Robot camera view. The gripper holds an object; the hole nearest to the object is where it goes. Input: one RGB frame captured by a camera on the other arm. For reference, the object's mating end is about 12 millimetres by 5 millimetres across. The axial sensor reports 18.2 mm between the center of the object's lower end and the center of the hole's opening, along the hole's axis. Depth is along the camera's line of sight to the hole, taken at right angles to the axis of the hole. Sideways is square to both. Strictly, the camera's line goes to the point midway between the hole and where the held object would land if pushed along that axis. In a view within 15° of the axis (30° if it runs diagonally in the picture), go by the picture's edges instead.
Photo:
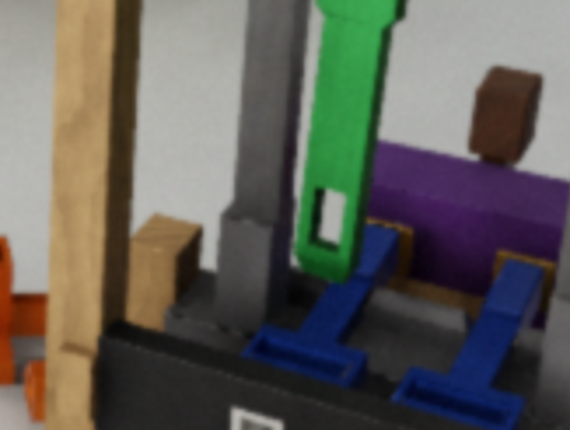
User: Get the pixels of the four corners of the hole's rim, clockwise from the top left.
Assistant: (266, 335), (352, 360), (342, 377), (255, 351)

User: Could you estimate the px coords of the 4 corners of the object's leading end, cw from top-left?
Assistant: (297, 271), (304, 266), (351, 282), (344, 287)

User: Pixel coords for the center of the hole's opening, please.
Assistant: (303, 355)

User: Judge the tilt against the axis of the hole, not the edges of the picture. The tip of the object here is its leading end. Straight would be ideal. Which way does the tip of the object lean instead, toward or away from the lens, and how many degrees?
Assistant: Toward the lens, 6°

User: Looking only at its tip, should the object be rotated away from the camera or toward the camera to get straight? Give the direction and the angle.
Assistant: Away from the camera, 6°

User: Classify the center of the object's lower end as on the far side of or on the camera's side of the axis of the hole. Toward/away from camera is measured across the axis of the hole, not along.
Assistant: far side

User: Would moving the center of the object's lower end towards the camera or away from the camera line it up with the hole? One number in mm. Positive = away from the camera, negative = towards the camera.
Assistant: -2.2

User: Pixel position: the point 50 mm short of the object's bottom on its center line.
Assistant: (355, 46)

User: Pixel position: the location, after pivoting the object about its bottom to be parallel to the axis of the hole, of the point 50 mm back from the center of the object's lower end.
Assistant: (346, 54)

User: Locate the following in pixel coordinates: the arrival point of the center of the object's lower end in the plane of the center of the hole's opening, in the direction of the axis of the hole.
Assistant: (316, 352)

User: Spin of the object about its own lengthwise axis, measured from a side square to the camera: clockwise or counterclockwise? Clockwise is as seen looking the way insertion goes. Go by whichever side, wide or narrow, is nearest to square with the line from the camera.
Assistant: clockwise

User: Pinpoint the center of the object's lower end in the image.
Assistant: (324, 276)

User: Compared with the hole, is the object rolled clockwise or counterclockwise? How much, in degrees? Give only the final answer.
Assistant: clockwise, 10 deg

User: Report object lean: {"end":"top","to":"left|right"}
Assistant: {"end":"top","to":"right"}

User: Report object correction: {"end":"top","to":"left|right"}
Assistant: {"end":"top","to":"left"}

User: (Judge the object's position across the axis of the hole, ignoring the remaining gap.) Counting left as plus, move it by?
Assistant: 2.5 mm

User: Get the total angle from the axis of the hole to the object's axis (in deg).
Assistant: 6 deg
